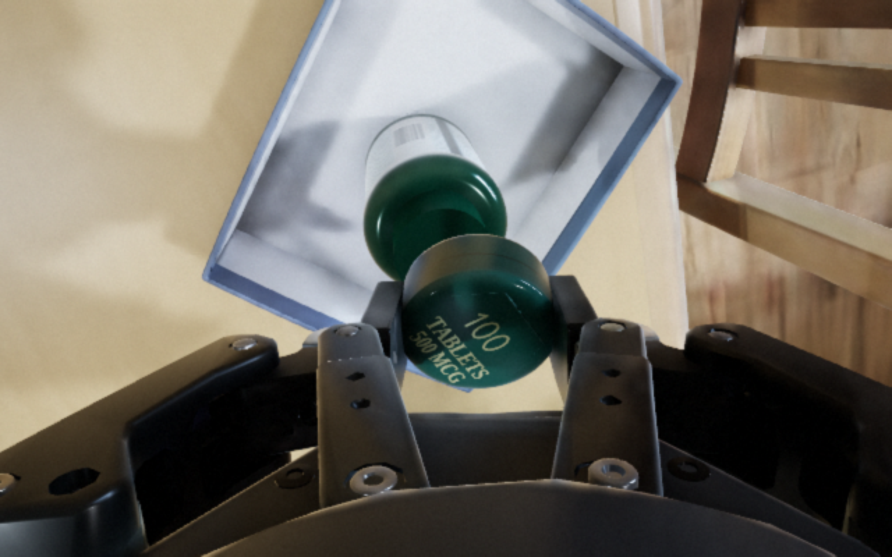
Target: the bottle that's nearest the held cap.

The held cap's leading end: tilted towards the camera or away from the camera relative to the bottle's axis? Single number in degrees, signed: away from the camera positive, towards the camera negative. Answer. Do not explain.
-11

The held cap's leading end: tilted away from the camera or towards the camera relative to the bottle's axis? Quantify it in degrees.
Towards, 11°

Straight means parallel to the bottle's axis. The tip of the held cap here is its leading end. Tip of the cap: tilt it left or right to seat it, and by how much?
Left by 9°

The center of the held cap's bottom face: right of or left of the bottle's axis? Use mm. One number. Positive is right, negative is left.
5.9

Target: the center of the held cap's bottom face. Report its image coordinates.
[476, 292]

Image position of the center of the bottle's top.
[443, 255]

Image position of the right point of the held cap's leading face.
[549, 279]

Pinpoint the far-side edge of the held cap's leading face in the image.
[492, 343]

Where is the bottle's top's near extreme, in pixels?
[429, 210]

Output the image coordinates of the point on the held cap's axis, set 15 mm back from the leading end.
[478, 330]

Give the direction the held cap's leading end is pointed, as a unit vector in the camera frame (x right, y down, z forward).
[0.01, -0.62, 0.78]

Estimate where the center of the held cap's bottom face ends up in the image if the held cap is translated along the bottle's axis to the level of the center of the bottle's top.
[462, 251]

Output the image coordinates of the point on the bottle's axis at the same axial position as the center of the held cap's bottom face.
[454, 297]

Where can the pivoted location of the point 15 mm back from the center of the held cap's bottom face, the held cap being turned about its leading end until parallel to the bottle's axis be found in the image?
[485, 319]
